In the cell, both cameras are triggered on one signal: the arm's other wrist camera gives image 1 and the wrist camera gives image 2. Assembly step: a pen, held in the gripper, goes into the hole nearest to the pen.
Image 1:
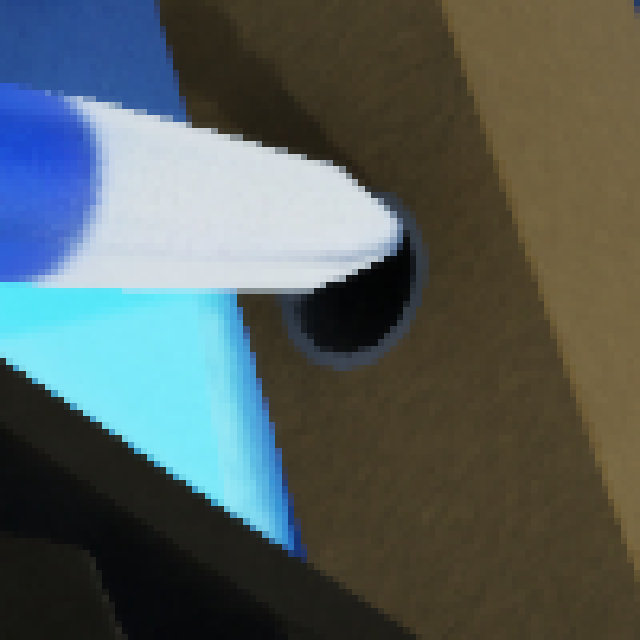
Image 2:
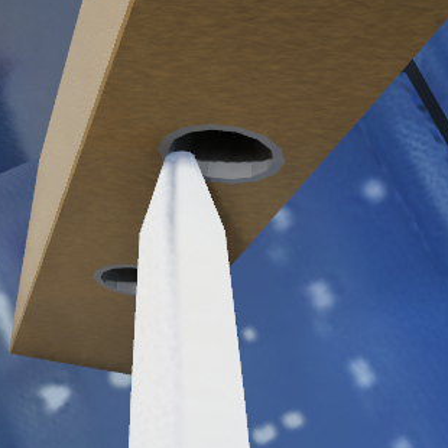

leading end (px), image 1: [386, 235]
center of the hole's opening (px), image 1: [352, 277]
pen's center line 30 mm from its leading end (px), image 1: [92, 194]
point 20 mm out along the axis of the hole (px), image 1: [189, 222]
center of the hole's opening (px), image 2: [221, 155]
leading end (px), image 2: [180, 157]
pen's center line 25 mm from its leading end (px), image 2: [187, 398]
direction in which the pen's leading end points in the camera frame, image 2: [-0.02, -0.97, 0.23]
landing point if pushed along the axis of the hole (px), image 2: [180, 152]
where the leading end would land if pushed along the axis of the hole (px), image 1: [390, 236]
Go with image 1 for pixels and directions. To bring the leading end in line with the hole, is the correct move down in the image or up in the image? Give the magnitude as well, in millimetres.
down, 3 mm
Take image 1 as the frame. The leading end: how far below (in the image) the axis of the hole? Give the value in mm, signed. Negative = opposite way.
-3
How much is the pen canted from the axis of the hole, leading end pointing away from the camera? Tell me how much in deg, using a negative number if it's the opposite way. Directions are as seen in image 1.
-4
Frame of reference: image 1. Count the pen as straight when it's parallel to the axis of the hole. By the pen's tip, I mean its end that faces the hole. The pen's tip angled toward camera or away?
toward
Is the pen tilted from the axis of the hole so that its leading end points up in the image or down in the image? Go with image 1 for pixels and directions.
up
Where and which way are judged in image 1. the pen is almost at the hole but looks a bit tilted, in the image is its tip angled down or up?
its tip is angled up.
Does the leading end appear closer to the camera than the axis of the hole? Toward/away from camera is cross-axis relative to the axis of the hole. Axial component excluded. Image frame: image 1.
yes
